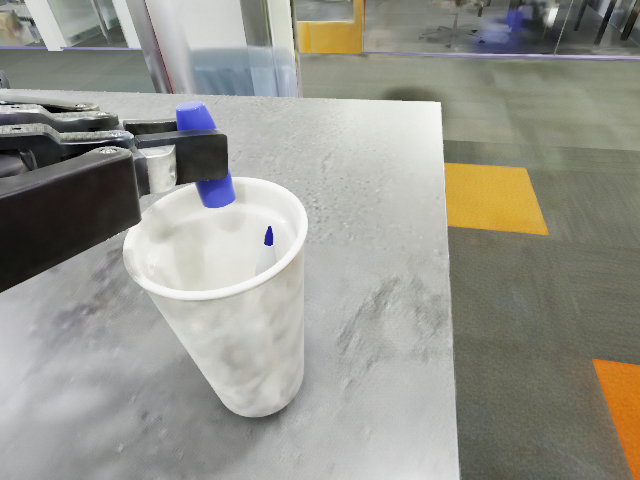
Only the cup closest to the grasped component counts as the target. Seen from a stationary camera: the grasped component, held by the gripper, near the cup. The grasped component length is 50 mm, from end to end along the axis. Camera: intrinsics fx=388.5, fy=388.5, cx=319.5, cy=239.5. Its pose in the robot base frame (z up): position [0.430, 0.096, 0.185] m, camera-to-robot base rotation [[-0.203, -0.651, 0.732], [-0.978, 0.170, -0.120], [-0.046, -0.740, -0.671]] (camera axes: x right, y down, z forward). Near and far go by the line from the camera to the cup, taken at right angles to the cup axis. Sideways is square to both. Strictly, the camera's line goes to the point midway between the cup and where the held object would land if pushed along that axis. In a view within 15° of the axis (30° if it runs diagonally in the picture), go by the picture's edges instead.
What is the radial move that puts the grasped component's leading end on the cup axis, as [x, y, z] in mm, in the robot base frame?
[-17.2, 2.2, 0.0]
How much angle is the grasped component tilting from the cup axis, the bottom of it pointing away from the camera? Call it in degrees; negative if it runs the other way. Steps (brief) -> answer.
If it were straight, the grasped component would be seen about 56° from end-on
It's seen about 60° from end-on
Its upper end leans 60 - 56 = 4° away from the camera, so its bottom points towards the camera
Answer: -4
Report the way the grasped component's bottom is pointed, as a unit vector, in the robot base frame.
[-0.06, -0.04, -1.00]
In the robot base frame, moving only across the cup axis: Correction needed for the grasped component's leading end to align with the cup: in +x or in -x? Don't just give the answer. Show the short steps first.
Move right ≈ -4.7 mm, along [0.15, -0.99, 0.00]
Move away from the camera ≈ -16.7 mm, along [0.99, 0.15, 0.00]
x: -4.7 × 0.15 + -16.7 × 0.99 = -17.2 mm
Answer: -x
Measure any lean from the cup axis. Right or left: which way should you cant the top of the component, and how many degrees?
Right, 2 degrees
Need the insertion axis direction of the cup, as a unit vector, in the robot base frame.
[0.00, 0.00, -1.00]
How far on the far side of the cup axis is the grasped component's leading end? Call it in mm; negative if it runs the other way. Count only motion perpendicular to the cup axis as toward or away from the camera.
+16.7
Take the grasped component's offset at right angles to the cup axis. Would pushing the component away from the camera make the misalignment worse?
Yes
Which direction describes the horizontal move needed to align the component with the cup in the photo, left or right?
Left
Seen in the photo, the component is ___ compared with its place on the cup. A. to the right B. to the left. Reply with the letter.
A
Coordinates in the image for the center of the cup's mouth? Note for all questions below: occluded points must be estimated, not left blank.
[217, 225]
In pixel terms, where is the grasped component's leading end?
[219, 199]
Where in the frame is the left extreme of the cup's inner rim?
[128, 248]
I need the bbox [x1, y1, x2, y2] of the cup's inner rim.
[129, 179, 300, 290]
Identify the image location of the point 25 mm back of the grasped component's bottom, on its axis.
[205, 156]
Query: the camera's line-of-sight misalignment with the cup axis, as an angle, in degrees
52
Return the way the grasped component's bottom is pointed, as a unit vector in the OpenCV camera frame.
[0.10, 0.77, 0.63]
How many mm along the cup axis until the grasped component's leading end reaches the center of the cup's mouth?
3.7 mm
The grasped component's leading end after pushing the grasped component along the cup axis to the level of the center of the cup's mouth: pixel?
[220, 205]
